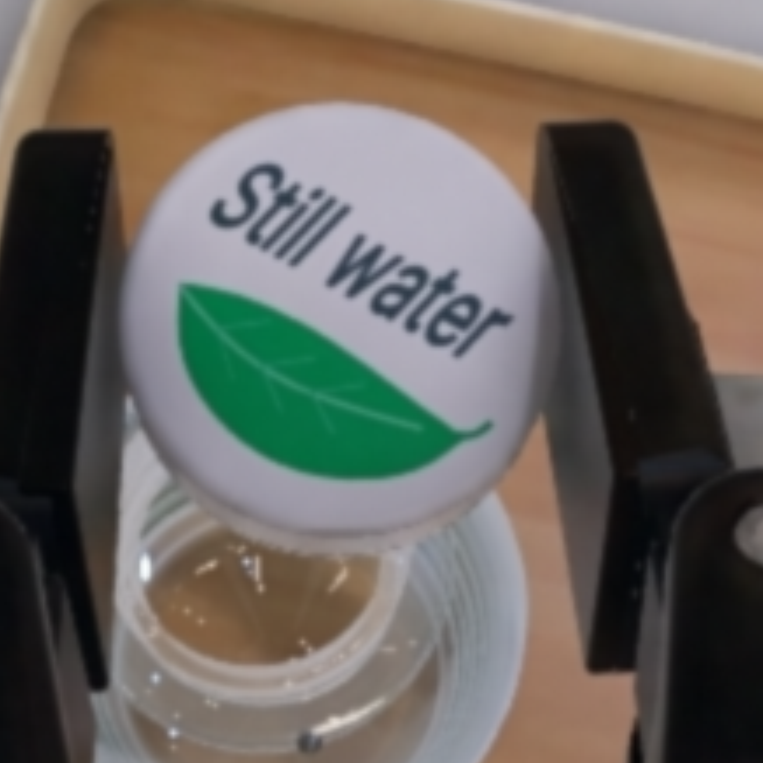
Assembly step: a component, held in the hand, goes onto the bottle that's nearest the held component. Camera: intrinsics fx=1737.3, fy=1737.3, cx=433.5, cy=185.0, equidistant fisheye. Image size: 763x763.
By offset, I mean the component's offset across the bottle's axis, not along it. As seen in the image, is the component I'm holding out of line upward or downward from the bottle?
upward
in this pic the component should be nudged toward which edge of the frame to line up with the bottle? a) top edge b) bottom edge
b
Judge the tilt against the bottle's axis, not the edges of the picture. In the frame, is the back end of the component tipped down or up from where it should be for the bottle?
down
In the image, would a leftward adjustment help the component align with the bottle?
Yes
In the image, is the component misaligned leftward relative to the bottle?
No
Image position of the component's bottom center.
[336, 350]
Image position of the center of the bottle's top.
[254, 532]
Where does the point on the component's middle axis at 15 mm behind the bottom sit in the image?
[340, 313]
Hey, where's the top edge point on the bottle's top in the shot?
[258, 377]
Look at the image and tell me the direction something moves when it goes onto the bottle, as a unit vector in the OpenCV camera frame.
[-0.07, 0.33, 0.94]
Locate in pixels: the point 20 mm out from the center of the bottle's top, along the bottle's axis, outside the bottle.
[246, 491]
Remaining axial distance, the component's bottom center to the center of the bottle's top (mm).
Can't tell exactly from nearly end-on: roughly 0 to 14 mm. A look from the side would settle it.
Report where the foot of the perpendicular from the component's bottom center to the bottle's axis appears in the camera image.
[252, 521]
